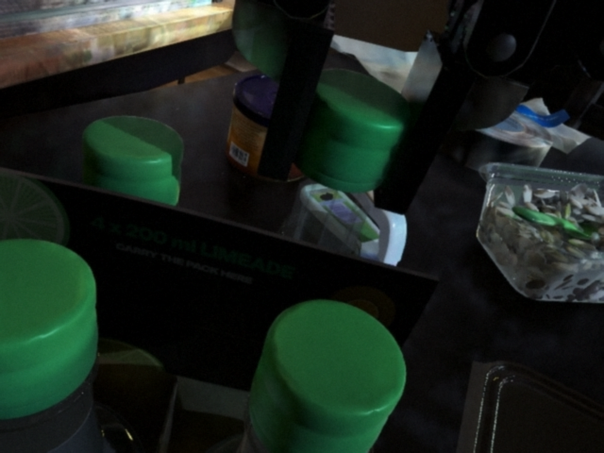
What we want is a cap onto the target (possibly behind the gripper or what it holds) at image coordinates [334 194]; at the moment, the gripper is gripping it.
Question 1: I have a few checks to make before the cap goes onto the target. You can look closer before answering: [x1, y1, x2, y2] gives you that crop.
[190, 50, 450, 310]
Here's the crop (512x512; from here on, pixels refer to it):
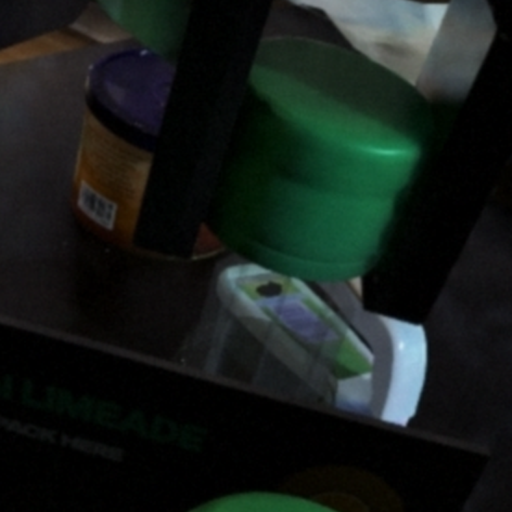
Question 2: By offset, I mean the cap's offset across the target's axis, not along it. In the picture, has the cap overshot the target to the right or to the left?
It has overshot to the left.
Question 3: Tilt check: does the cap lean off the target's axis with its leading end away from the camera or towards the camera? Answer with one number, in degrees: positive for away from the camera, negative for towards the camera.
+5
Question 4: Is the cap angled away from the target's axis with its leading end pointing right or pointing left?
Left
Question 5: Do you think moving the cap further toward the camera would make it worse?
Yes
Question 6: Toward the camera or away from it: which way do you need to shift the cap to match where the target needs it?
Away
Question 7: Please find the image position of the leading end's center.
(288, 218)
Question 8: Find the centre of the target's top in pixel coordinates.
(285, 285)
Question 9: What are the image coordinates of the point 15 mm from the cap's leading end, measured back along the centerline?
(329, 114)
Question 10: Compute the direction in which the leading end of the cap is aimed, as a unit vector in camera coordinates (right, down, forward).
[-0.27, 0.72, 0.64]
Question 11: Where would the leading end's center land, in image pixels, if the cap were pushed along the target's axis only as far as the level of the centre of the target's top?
(262, 301)
